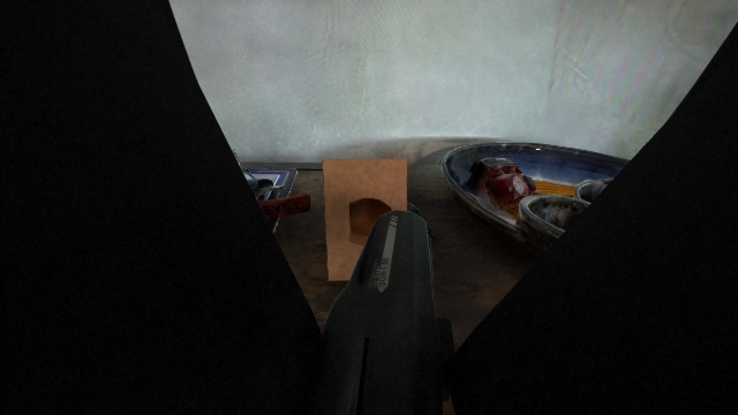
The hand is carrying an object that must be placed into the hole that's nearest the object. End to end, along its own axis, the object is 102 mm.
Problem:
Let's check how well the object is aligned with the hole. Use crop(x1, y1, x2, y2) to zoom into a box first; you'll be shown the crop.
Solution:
crop(300, 135, 580, 415)
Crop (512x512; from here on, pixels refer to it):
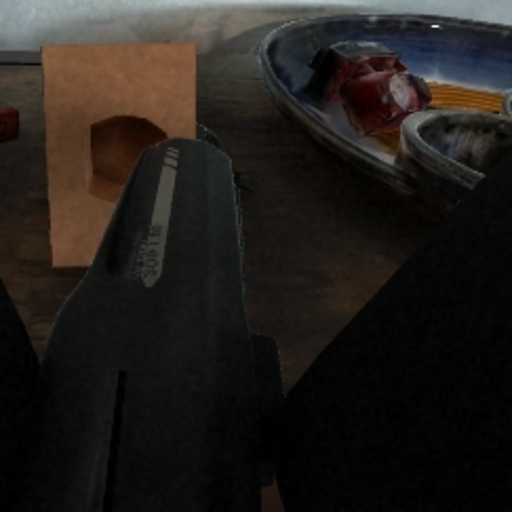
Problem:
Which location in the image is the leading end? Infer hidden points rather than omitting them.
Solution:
[183, 176]
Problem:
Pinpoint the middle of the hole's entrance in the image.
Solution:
[124, 160]
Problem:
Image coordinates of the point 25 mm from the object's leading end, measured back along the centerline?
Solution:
[176, 232]
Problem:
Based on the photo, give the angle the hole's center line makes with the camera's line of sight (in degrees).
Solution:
13
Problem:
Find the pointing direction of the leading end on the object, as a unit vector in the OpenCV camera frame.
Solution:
[0.16, -0.46, 0.87]
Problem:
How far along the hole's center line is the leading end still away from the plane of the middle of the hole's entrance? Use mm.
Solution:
Hard to tell when looking along the axis: about 21 to 39 mm. A side view would help.
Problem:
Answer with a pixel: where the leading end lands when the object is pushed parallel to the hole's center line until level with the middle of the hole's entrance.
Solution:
[175, 158]
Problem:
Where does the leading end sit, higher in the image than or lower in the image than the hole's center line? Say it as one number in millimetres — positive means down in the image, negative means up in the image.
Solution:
-1
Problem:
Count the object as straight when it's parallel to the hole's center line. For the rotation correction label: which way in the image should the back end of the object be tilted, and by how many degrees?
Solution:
Right, 9°
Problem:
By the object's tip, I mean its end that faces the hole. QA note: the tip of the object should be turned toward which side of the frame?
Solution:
Left
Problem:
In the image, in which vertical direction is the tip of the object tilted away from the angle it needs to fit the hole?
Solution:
Up
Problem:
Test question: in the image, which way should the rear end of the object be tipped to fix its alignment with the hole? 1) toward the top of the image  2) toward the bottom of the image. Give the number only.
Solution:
1
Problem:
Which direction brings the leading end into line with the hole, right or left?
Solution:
left
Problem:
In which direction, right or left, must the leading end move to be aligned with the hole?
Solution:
left
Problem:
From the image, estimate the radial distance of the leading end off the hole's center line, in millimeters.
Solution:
17
